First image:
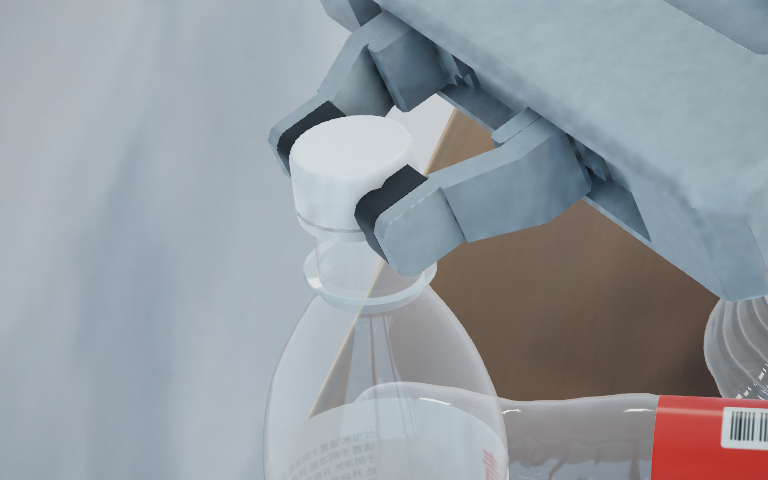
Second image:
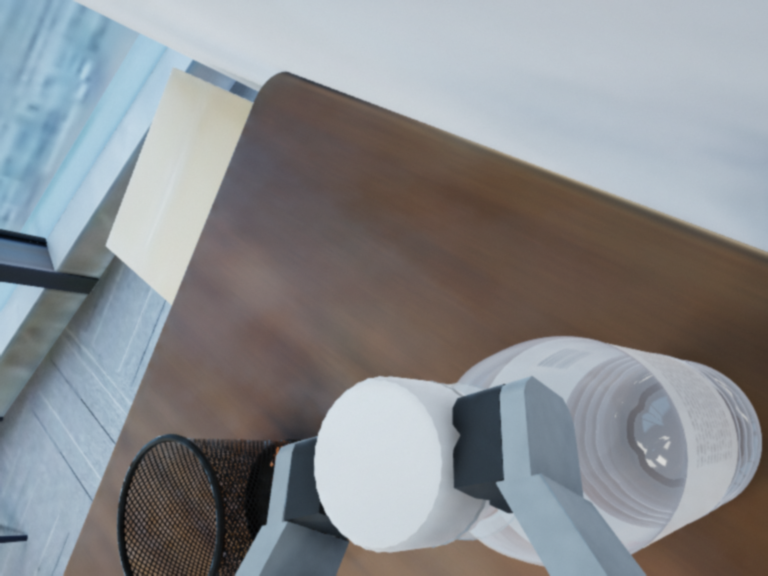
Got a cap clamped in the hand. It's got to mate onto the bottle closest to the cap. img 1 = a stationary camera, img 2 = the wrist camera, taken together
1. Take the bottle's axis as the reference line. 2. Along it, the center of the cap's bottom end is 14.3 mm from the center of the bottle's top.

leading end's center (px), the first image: [360, 208]
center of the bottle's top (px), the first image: [369, 262]
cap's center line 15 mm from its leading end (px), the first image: [352, 155]
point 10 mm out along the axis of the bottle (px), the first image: [366, 227]
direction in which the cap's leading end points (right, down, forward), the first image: [0.12, 0.84, 0.53]
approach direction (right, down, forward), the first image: [0.07, 0.85, 0.52]
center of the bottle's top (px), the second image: [457, 460]
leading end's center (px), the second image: [429, 461]
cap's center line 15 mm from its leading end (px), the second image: [383, 461]
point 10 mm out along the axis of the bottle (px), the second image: [431, 463]
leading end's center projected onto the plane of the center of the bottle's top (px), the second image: [466, 457]
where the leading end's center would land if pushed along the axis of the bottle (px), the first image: [364, 258]
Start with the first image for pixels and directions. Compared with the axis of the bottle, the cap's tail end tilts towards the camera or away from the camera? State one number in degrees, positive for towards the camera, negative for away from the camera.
+1
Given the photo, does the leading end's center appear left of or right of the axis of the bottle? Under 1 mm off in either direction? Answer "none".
left
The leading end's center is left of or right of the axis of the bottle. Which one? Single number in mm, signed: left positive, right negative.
+1
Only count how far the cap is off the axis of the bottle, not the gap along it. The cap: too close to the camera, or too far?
Too far
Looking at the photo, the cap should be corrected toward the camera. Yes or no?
Yes
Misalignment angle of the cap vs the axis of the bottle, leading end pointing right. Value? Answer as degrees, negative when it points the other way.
+3
